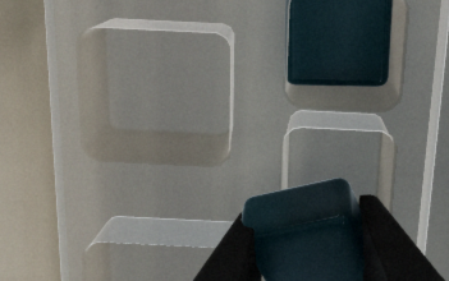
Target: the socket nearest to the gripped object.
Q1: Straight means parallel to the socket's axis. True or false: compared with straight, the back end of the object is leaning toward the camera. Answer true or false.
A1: false
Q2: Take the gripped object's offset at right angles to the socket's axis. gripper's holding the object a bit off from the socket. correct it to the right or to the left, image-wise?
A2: to the right
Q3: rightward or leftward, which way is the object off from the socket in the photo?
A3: leftward
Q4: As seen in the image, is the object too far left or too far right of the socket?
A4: Too far left
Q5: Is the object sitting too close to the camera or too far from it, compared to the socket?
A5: Too far
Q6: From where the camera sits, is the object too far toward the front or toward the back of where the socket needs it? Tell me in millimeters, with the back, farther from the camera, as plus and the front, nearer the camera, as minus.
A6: +3.5 mm
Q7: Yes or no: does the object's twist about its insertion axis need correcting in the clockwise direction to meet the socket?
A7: Yes
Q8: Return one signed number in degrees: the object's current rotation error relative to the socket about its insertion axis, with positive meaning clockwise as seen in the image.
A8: -21
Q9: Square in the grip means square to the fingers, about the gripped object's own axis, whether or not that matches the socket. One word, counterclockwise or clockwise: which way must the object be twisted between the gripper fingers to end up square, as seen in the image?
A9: clockwise
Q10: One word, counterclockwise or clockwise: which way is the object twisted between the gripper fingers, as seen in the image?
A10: counterclockwise
